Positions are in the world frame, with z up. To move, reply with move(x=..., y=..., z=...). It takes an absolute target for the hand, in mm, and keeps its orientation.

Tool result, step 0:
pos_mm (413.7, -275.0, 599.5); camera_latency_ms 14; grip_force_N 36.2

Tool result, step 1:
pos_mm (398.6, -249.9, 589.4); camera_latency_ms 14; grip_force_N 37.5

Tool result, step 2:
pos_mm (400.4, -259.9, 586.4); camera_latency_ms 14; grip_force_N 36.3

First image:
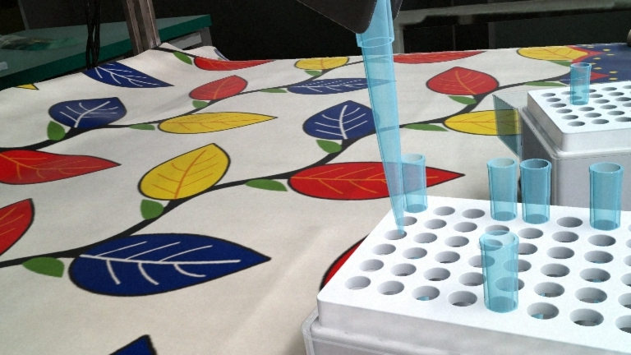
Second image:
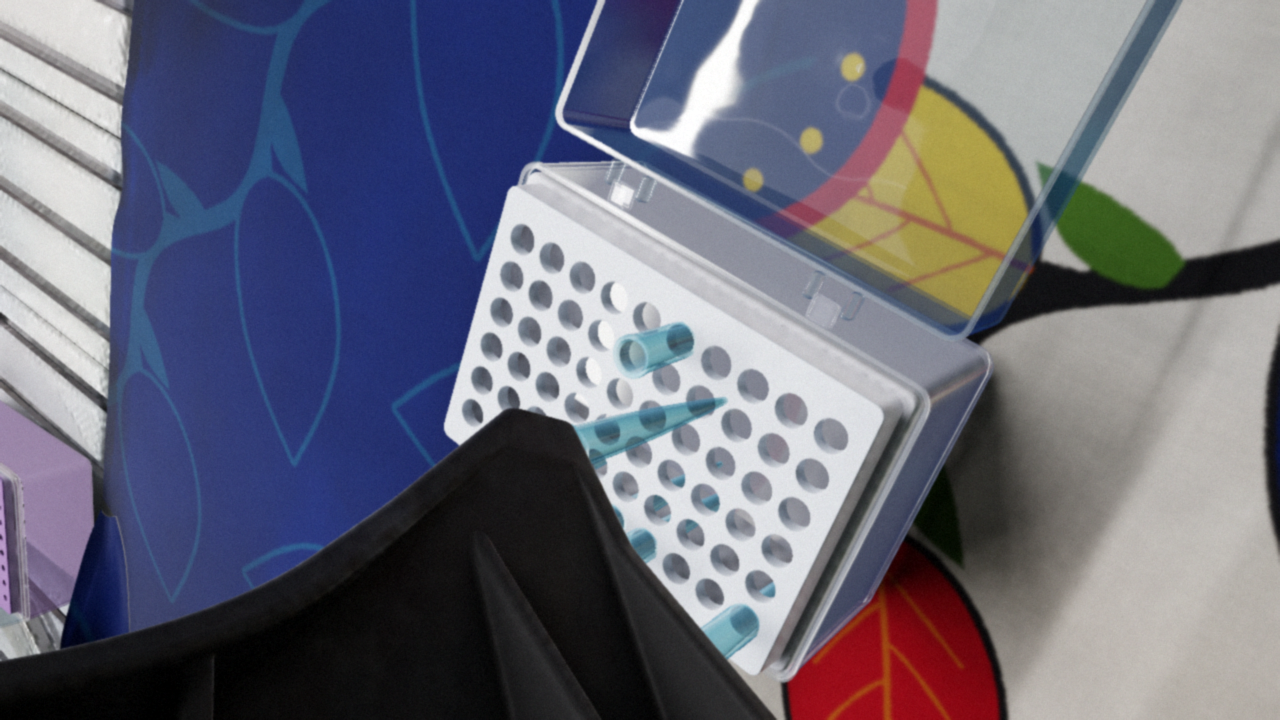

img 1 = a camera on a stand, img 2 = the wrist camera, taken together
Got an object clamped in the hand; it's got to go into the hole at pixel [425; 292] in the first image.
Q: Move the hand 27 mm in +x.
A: move(x=427.4, y=-259.9, z=586.4)
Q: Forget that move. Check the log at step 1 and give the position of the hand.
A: (398.6, -249.9, 589.4)
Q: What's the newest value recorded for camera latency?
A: 14 ms
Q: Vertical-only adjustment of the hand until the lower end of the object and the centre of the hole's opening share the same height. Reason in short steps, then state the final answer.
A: Now at (400.4, -259.9, 586.4)
Move by (0.0, 0.0, -20.3)
x: 400.4 + 0.0 = 400.4
y: -259.9 + 0.0 = -259.9
z: 586.4 - 20.3 = 566.1
=> move(x=400.4, y=-259.9, z=566.1)
